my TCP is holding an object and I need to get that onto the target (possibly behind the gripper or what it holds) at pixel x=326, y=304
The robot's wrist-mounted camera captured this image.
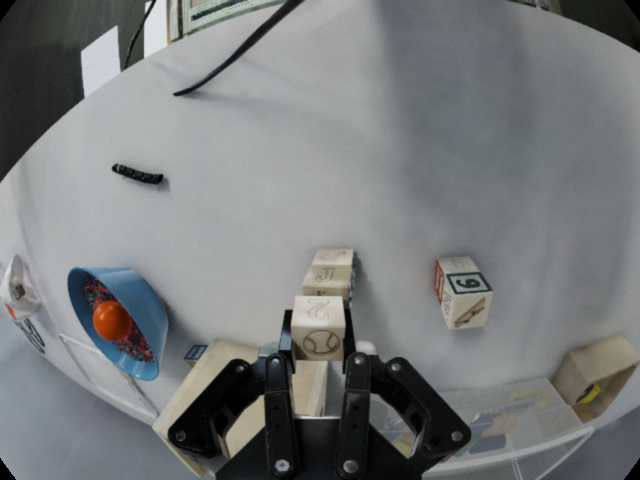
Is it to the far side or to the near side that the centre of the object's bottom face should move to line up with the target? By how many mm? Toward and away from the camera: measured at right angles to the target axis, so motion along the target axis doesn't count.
5.1 mm to the near side
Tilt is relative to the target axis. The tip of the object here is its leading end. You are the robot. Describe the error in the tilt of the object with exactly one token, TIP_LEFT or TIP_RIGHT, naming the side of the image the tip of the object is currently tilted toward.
TIP_LEFT
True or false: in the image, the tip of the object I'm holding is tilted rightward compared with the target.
False
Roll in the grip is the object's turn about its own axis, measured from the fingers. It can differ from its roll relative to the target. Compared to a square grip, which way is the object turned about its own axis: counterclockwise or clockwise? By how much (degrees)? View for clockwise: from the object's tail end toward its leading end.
2 degrees clockwise
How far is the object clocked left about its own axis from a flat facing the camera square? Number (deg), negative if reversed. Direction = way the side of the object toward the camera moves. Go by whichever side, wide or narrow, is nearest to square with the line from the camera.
0
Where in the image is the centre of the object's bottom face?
[318, 313]
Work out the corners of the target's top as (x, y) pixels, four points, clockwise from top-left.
[301, 285], [349, 286], [349, 323], [305, 320]
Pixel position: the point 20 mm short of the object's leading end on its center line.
[318, 333]
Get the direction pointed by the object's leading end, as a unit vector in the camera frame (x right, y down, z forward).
[0.00, -0.38, 0.93]
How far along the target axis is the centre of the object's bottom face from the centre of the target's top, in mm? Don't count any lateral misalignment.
4.7 mm
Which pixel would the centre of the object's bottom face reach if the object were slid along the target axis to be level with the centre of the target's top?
[319, 309]
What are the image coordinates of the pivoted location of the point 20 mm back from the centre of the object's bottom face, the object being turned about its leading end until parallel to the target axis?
[312, 332]
